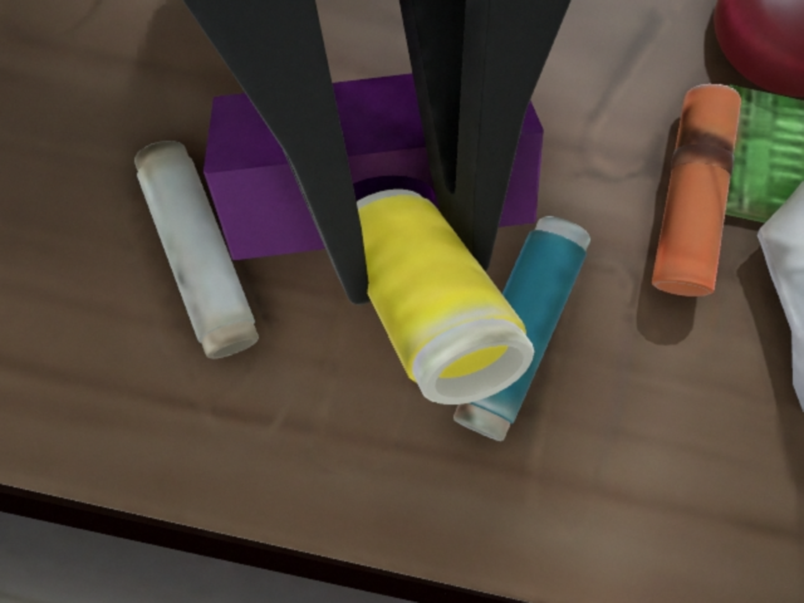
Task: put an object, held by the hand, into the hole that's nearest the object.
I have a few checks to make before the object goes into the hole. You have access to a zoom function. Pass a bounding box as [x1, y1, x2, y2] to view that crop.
[170, 90, 640, 560]
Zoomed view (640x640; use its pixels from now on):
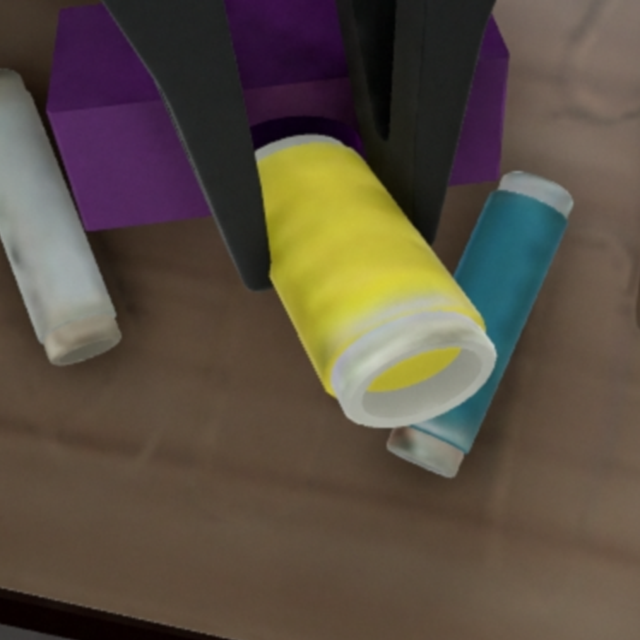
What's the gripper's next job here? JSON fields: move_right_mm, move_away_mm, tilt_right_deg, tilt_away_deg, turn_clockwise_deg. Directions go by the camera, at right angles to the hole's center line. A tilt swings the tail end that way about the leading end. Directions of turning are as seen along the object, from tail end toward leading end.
{"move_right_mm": 0.8, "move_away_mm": 0.0, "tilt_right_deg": -12, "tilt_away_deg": 12, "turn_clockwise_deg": 0}
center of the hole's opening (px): (292, 150)
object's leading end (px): (289, 168)
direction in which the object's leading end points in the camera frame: [-0.29, -0.52, 0.80]
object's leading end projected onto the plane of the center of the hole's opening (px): (287, 151)
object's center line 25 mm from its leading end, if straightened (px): (306, 284)
